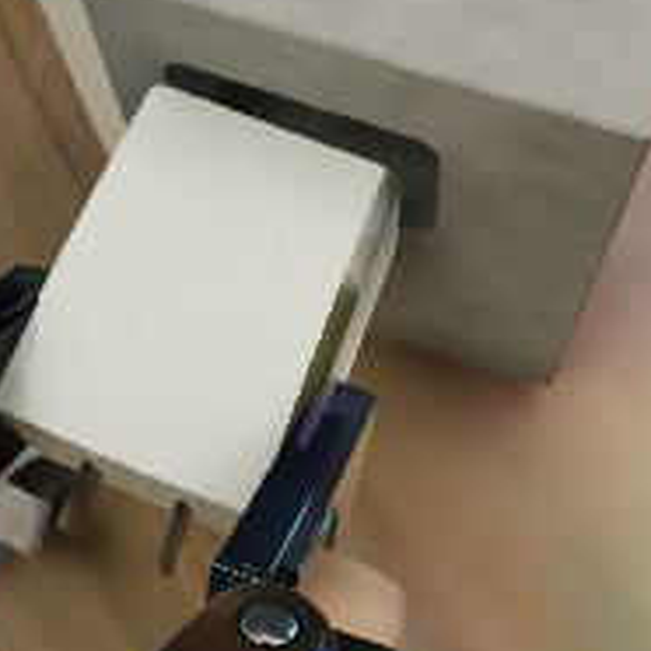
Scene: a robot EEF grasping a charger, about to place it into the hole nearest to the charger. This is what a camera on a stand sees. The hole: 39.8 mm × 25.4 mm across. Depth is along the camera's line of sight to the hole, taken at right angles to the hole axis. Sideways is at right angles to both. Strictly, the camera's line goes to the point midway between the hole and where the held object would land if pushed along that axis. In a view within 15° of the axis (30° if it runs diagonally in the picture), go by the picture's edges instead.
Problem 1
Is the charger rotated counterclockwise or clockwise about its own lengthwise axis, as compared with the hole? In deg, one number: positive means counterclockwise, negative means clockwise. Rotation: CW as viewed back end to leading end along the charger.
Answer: -2
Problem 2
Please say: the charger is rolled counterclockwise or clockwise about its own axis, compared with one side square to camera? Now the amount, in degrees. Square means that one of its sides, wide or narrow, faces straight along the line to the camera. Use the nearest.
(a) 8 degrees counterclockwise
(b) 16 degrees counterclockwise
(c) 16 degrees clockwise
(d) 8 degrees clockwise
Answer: b
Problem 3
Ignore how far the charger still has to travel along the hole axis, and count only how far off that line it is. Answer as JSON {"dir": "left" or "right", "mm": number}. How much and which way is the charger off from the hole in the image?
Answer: {"dir": "left", "mm": 2}
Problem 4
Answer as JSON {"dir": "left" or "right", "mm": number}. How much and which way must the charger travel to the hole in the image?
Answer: {"dir": "right", "mm": 2}
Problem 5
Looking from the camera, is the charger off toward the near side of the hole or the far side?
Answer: Far side
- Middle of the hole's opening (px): (300, 151)
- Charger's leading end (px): (275, 166)
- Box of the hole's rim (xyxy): [157, 56, 442, 236]
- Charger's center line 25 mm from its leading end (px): (203, 323)
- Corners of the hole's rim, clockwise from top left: (157, 56), (442, 144), (435, 236), (187, 157)
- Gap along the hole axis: 1 mm
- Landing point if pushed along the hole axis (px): (279, 158)
